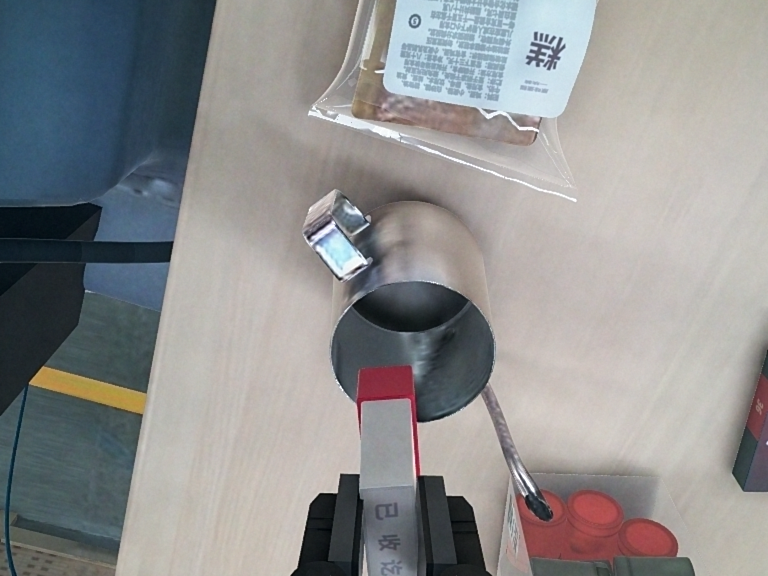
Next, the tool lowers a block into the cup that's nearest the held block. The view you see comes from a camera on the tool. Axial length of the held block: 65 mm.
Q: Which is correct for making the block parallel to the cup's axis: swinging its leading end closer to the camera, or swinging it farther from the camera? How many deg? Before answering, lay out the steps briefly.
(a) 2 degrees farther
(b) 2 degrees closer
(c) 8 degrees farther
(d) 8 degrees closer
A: If it were straight, the block would be seen about 36° from end-on
It's seen about 28° from end-on
Its tail end leans 36 - 28 = 8° closer to the camera, so its leading end points farther from the camera
So: d
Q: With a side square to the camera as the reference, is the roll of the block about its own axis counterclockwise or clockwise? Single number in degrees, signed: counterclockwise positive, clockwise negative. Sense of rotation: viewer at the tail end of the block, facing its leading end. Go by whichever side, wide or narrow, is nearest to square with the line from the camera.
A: 3
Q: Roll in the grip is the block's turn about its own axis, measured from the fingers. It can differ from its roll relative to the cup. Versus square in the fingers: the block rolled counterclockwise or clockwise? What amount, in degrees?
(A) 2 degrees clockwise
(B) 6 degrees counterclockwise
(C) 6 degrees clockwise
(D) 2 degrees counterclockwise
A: B
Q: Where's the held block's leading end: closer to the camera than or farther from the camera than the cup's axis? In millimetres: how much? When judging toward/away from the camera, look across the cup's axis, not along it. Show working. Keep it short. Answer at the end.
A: Leading end at [389, 418], cup at [412, 355]
Gap along the axis ≈ 34.7 mm
Pushed straight in, it lands at [390, 364]
Its miss has a component of 8.7 px farther from the camera
Scale that way ≈ 2.27 px/mm
Offset = 8.7 / 2.27 = 3.8 mm
So: 3.8 mm farther
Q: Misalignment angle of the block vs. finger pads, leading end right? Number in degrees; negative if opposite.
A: 0
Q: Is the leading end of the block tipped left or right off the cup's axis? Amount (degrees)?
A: 1 degree left
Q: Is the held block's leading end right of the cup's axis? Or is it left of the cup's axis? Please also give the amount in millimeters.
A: 8.6 mm left
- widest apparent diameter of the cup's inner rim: 163 px
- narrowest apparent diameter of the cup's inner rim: 140 px
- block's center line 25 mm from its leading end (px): [390, 457]
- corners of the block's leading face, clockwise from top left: [358, 368], [412, 364], [419, 465], [368, 469]
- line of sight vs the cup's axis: 31 degrees
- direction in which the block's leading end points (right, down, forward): [0.00, -0.31, 0.95]
